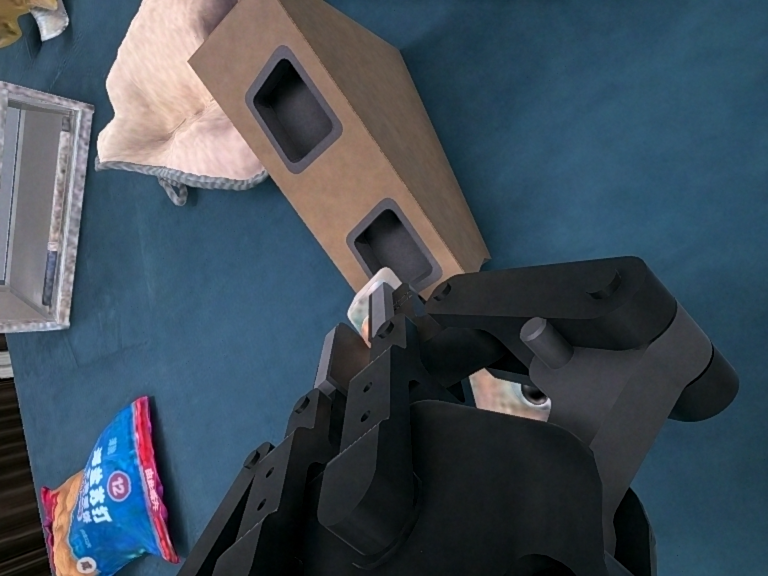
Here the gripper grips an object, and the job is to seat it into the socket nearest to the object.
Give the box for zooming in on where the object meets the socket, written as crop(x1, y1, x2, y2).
crop(260, 120, 520, 380)
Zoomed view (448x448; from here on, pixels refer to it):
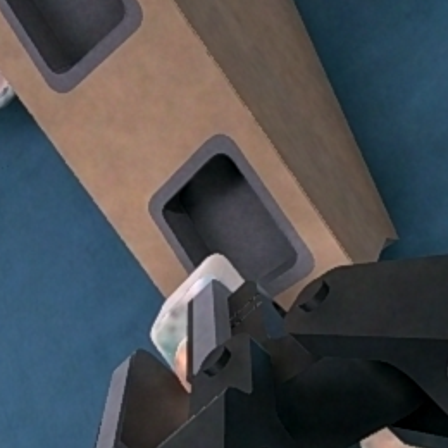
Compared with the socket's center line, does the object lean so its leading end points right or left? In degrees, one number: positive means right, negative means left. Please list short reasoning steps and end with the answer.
Leading end at [221, 322]
10 mm back along its center line: [218, 337]
If it were straight, that would be at [208, 342]
The difference has a component of 9.7 px right
At about 4.38 px/mm, that's 9.7 / 4.38 = 2.2 mm
Its tail end leans asin(2.2 / 10) = 13° that way, so its leading end points left
Final answer: -13
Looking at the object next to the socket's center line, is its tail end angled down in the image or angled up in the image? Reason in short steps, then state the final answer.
Leading end at [221, 322]
10 mm back along its center line: [218, 337]
If it were straight, that would be at [208, 342]
The difference has a component of 5.3 px up in the image
At about 4.05 px/mm, that's 5.3 / 4.05 = 1.3 mm
Its tail end leans asin(1.3 / 10) = 7° that way, so its leading end points down in the image
Final answer: Up
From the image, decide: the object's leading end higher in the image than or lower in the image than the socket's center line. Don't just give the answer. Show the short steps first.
Leading end at [221, 322], socket at [224, 232]
Gap along the axis ≈ 9.3 mm
Pushed straight in, it lands at [233, 306]
Its miss has a component of 72.2 px down in the image
Scale that way ≈ 3.91 px/mm
Offset = 72.2 / 3.91 = 18.5 mm
Final answer: Lower
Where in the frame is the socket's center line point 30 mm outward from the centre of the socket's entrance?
[179, 282]
